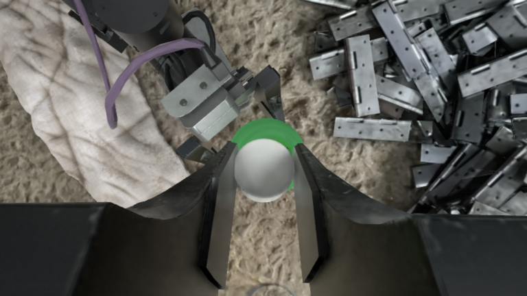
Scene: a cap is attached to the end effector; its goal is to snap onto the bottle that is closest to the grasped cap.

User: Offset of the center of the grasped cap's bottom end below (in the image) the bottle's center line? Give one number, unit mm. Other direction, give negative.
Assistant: 8.0
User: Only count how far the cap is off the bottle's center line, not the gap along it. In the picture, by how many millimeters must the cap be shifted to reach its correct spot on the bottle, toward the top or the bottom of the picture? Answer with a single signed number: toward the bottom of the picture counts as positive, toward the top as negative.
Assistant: -8.0 mm
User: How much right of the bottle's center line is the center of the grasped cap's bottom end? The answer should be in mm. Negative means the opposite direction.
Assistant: -6.3
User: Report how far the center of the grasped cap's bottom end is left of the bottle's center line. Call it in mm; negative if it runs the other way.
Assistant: 6.3
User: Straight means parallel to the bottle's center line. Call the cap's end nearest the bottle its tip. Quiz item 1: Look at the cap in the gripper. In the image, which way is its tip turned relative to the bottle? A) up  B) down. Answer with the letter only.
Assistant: B
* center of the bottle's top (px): (274, 159)
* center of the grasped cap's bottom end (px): (263, 174)
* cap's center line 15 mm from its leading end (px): (264, 167)
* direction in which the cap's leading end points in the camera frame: [-0.02, 0.32, 0.95]
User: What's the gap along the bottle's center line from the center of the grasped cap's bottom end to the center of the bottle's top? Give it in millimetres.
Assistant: Hard to tell from nearly end-on: about 2 to 19 mm. A look from the side would settle it.
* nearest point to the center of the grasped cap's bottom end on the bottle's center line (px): (275, 159)
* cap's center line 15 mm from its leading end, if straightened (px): (264, 176)
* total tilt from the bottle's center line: 17°
